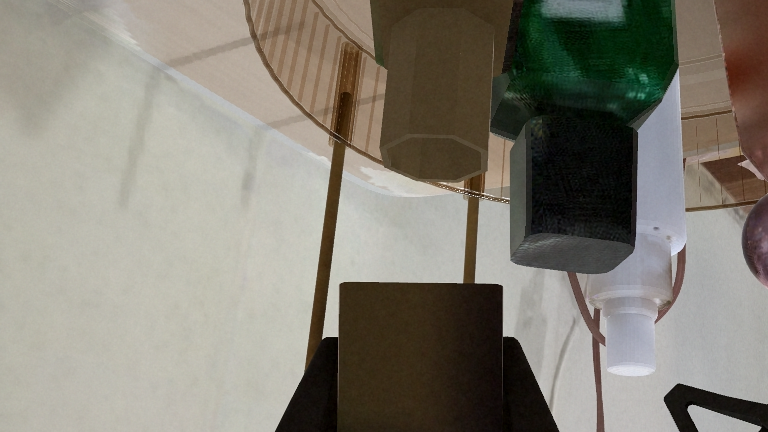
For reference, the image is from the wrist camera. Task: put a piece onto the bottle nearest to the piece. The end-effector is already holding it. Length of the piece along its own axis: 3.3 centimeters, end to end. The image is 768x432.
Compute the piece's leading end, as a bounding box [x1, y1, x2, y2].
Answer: [337, 281, 504, 334]
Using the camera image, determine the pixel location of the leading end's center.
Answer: (420, 310)
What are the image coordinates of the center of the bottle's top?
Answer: (434, 159)
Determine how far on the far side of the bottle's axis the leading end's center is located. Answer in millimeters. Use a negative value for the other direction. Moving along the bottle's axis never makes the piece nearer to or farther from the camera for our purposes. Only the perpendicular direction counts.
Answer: -7
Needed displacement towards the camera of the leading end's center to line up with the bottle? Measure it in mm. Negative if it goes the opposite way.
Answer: -7
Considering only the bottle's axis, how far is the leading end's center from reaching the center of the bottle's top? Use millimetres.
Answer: 34 mm
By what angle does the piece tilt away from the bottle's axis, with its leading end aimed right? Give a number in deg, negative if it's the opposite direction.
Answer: -4
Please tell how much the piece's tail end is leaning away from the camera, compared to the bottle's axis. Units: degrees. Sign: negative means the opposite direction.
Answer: -1
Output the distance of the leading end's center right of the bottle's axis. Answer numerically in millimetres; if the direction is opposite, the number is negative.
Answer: 0
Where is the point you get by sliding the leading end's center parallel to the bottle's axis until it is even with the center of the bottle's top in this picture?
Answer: (433, 143)
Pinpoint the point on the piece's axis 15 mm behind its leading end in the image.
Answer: (419, 392)
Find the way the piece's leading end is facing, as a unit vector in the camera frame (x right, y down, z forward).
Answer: [0.02, -0.92, 0.40]
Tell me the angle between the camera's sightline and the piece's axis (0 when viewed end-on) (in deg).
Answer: 73
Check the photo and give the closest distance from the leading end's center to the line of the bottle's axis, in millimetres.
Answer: 7
